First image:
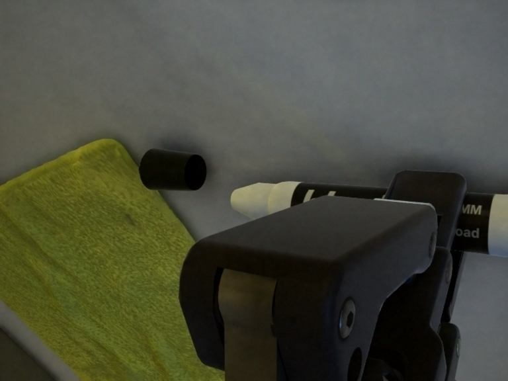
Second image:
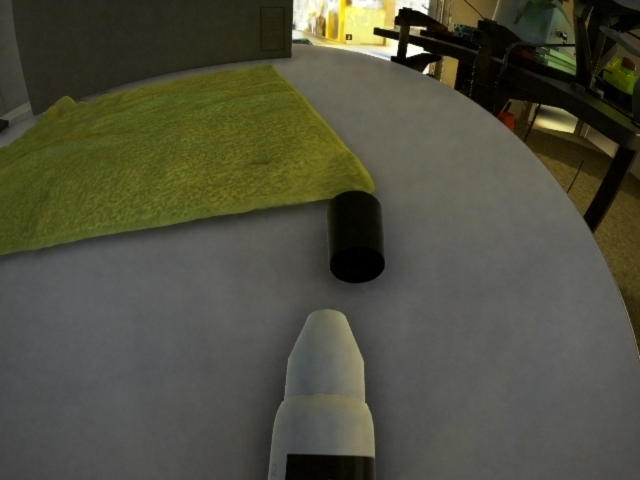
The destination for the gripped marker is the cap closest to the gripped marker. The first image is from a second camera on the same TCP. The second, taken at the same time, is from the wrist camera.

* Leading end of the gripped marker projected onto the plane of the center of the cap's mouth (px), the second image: [329, 250]
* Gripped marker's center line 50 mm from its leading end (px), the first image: [357, 211]
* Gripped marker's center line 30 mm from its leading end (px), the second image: [322, 467]
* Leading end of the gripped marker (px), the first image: [236, 199]
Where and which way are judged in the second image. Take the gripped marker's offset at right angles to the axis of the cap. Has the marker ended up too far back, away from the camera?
No
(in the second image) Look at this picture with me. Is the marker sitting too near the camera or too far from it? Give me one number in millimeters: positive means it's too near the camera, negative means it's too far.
+5.8 mm
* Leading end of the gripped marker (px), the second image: [326, 319]
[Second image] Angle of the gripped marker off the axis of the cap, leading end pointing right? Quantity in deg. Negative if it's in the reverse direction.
-1
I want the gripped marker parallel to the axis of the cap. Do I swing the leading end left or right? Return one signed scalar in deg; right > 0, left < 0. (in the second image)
1
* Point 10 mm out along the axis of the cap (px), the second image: [358, 295]
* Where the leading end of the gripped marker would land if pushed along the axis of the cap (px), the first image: [195, 194]
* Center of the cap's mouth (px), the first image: [195, 172]
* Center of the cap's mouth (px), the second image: [357, 265]
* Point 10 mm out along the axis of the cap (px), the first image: [214, 174]
